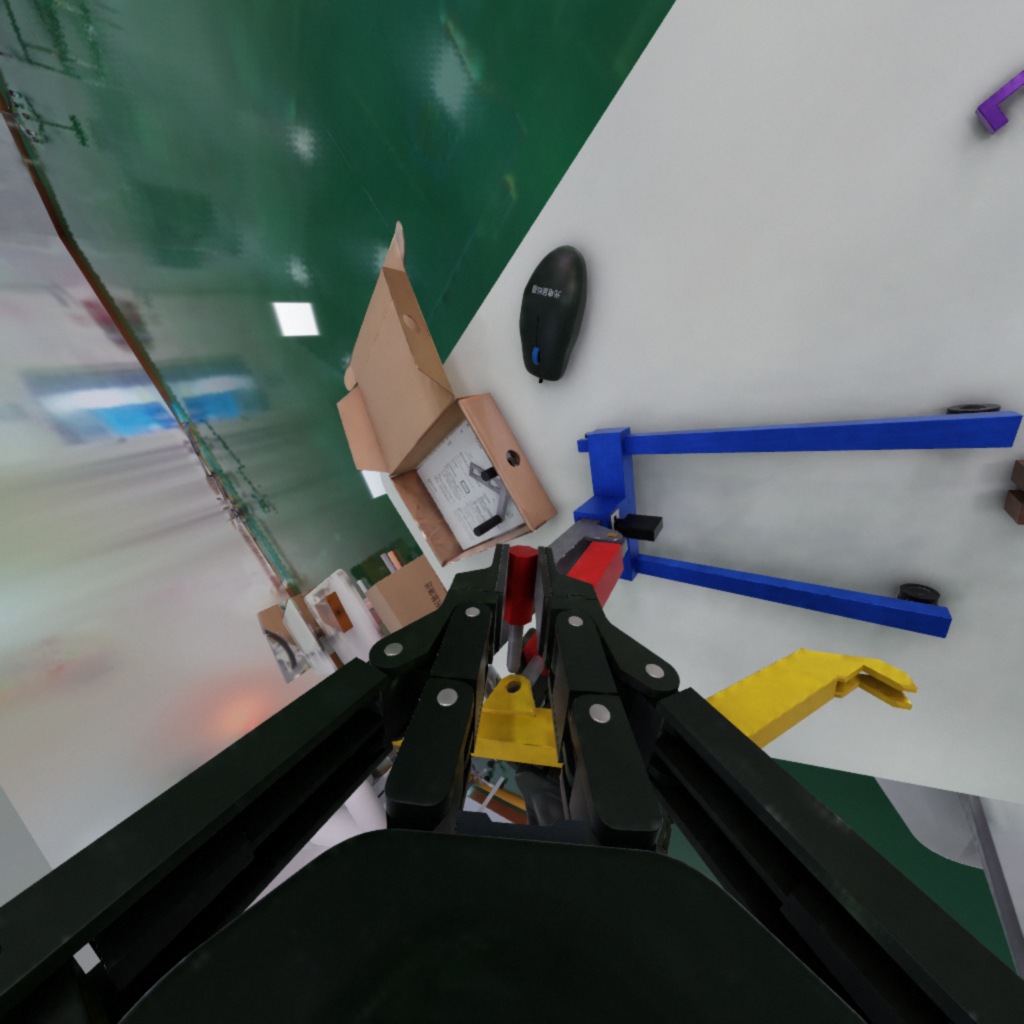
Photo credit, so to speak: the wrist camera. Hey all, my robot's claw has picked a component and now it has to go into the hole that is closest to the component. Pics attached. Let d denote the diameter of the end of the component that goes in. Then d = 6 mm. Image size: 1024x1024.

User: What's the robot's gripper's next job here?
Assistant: Tilt the component's tail end 15.4° left and 2.5° to the near side, pivoting on its leading end. Shift the component 2 mm left and 2 mm to the far side. Then guide it straight in.

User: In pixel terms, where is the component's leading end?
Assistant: [512, 669]

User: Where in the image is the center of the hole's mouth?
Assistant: [512, 685]

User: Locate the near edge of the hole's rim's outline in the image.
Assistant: [514, 691]

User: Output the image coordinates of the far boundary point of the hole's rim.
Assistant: [511, 680]

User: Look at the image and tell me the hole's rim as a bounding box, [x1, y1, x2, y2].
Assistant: [505, 680, 519, 692]

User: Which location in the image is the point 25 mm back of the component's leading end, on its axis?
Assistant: [517, 619]

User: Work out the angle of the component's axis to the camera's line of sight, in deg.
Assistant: 49.7

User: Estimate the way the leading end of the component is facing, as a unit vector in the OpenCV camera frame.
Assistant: [-0.07, 0.96, 0.26]

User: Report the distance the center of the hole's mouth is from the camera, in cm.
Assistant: 17.2 cm

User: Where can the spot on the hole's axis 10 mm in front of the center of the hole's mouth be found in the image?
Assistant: [508, 669]

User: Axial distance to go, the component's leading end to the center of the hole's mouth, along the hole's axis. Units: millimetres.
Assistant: 12 mm

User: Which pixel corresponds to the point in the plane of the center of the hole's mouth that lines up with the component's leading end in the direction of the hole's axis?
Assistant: [517, 689]
